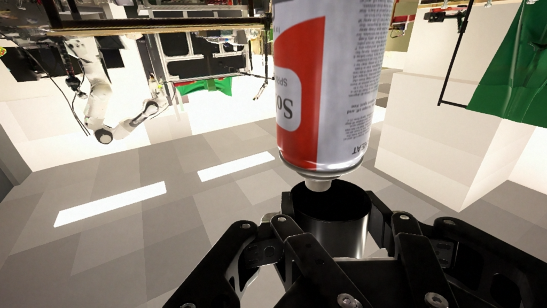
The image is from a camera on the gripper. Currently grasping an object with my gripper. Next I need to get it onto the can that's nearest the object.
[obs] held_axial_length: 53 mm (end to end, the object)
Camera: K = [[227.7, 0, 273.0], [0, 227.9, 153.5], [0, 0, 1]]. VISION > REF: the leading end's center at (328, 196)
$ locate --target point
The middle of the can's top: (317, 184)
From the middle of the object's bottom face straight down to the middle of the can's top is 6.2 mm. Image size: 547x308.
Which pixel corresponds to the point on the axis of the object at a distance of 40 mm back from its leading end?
(326, 243)

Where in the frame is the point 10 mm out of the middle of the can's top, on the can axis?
(317, 196)

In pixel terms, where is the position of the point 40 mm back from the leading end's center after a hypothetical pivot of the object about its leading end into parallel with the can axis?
(324, 238)

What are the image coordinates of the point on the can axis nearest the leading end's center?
(317, 192)

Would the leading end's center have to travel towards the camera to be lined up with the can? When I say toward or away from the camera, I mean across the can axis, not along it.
no

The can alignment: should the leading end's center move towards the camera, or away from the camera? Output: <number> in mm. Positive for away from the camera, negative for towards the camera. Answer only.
3

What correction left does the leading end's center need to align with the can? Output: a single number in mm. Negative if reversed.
8

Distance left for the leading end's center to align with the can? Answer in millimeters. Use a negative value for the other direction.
8

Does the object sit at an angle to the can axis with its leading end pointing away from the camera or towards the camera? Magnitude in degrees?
away, 7°

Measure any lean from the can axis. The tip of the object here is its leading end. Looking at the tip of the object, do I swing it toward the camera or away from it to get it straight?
Toward

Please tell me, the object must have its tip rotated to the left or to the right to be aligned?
To the right.
